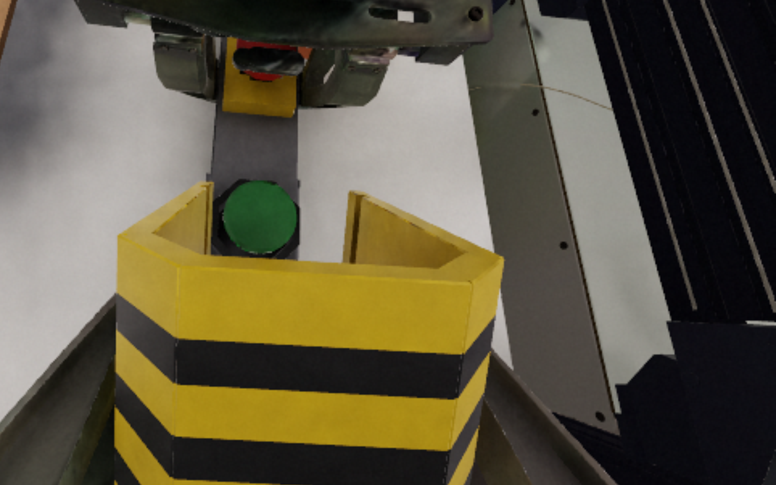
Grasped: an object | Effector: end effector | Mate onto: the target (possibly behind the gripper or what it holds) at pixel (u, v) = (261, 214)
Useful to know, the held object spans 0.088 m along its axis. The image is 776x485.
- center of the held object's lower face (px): [276, 253]
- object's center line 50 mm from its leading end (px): [286, 318]
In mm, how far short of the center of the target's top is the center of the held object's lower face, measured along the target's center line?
Hard to tell when looking along the axis: about 15 to 31 mm. A side view would settle it.
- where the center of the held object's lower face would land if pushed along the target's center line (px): [269, 257]
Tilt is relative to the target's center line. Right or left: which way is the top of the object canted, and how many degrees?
Left, 6 degrees
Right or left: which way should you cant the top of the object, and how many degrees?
Right, 6 degrees
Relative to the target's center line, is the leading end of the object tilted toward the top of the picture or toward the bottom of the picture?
up
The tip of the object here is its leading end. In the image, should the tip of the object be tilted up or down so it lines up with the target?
down
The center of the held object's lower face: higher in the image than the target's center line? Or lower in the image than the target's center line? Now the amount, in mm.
lower, 18.0 mm
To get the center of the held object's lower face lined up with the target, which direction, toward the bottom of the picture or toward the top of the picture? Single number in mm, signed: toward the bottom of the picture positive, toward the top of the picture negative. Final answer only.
-18.0
